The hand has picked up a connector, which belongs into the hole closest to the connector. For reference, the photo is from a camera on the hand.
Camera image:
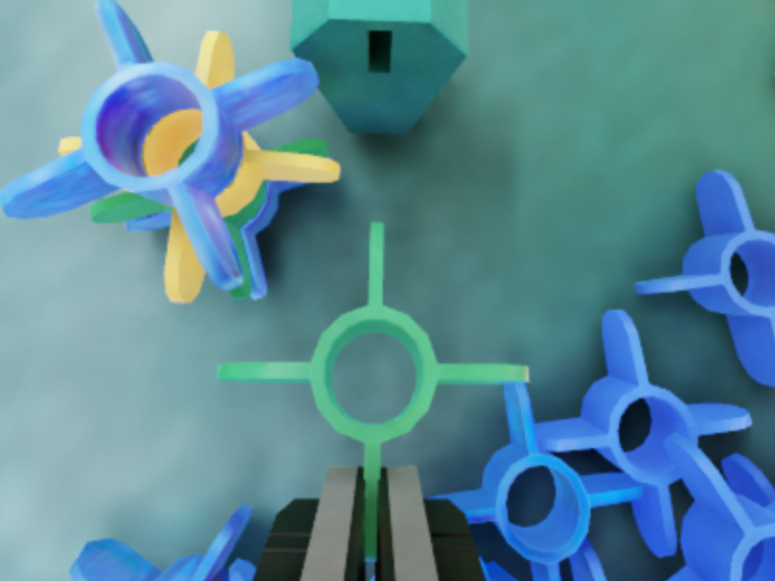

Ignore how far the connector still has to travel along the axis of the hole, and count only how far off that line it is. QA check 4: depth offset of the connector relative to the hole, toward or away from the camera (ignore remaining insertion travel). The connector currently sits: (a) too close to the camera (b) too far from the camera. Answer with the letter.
b
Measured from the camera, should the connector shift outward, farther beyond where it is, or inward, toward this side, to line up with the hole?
Inward
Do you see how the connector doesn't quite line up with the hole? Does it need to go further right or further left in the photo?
It needs to go further left.
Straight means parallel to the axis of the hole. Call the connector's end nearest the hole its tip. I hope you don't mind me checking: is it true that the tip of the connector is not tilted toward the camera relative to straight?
Yes
